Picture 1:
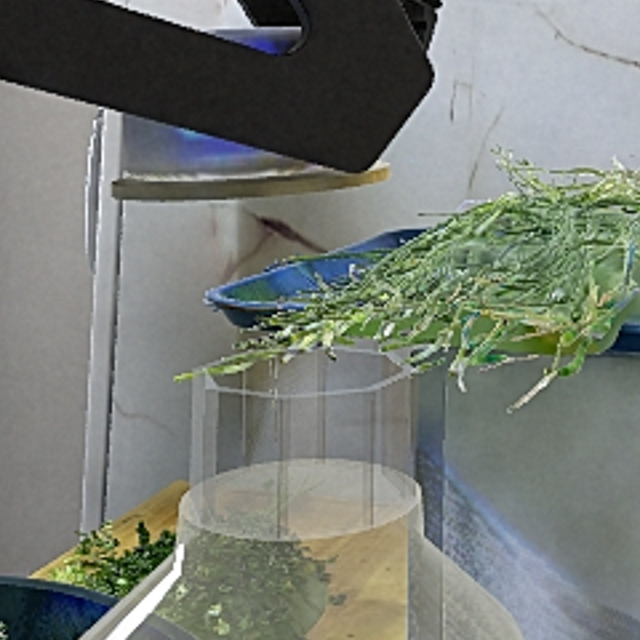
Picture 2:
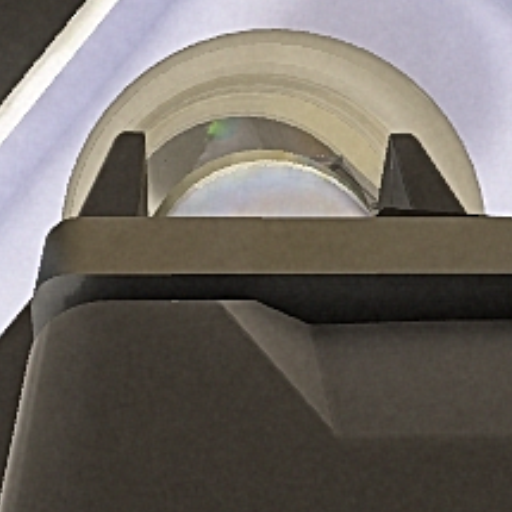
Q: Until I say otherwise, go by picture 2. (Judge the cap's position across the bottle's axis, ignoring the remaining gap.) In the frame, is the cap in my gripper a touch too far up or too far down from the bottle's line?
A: down
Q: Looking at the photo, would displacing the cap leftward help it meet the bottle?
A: No
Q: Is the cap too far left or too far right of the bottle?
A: left
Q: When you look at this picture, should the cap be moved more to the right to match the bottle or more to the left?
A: right
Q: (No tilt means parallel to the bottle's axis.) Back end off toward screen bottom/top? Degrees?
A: Toward screen bottom, 4°
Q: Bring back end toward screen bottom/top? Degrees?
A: Toward screen top, 4°
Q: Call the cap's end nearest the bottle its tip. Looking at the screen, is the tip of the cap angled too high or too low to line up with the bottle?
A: Too high
